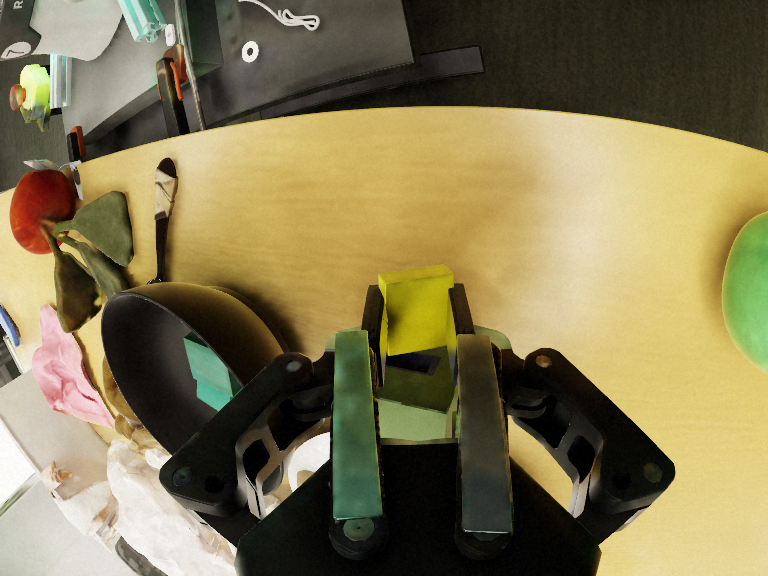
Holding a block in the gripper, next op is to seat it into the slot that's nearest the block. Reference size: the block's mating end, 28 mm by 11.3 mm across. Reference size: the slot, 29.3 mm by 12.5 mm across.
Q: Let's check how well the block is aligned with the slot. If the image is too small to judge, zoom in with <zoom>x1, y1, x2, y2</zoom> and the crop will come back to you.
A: <zoom>300, 210, 510, 420</zoom>
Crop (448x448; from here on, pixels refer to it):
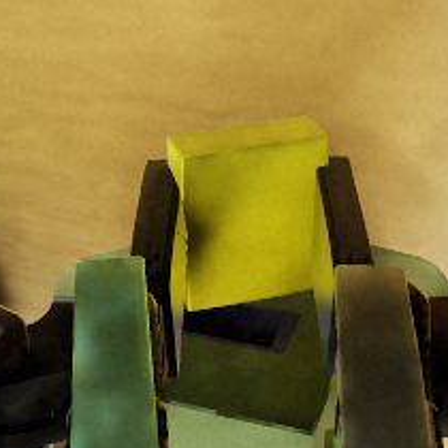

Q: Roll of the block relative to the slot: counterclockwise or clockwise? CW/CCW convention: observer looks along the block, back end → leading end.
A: counterclockwise

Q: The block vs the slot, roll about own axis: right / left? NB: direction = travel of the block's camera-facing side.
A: right

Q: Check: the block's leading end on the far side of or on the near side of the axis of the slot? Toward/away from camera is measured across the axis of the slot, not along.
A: near side

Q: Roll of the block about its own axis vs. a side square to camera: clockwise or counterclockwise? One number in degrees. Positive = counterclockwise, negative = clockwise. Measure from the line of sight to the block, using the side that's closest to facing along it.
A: 18

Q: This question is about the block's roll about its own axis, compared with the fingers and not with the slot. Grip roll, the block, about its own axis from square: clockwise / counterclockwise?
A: counterclockwise

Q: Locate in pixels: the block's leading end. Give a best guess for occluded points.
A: (248, 287)

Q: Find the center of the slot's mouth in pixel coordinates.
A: (213, 318)

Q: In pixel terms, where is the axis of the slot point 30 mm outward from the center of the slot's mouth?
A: (211, 195)

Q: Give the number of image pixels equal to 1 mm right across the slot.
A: 4.6

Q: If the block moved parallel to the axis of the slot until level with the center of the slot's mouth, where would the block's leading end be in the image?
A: (247, 338)
